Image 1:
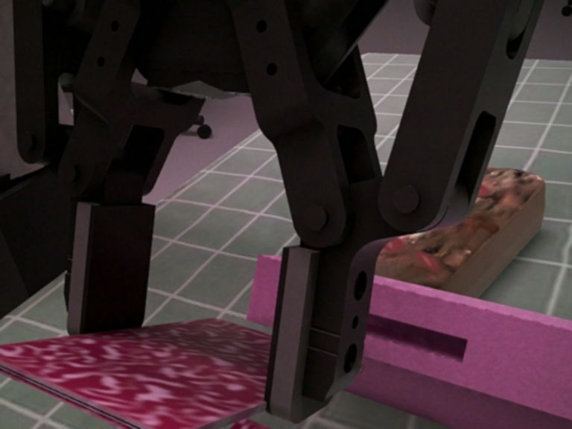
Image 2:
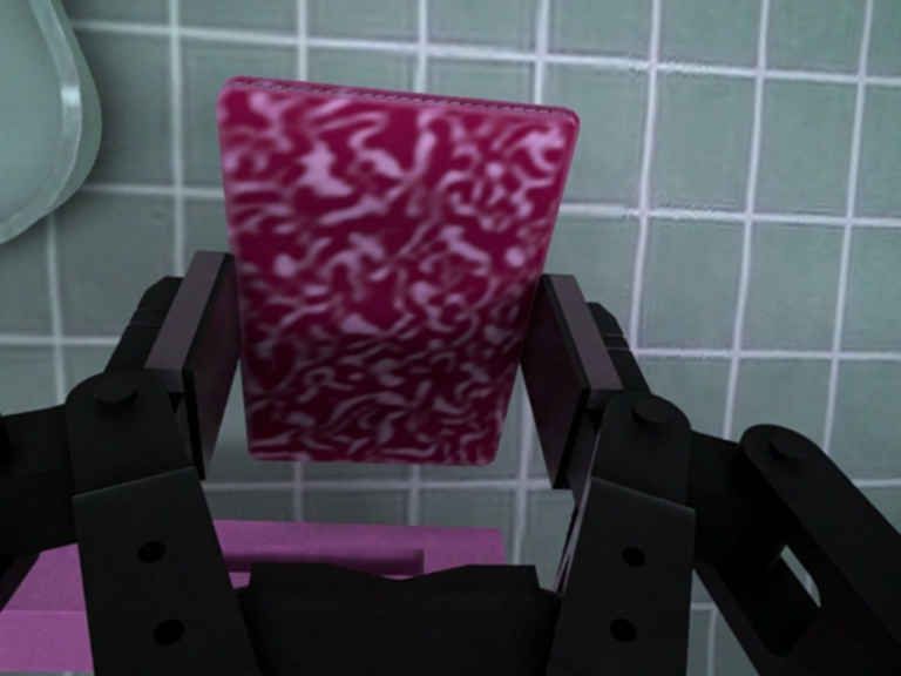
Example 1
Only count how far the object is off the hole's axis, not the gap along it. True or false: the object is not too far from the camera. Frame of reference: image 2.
False

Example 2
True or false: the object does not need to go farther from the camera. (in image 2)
True

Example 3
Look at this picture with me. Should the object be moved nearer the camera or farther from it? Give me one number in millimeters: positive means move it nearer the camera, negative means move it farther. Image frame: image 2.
+7 mm

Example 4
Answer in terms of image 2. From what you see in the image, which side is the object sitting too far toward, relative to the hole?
The right

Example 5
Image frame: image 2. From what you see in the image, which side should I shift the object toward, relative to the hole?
The left
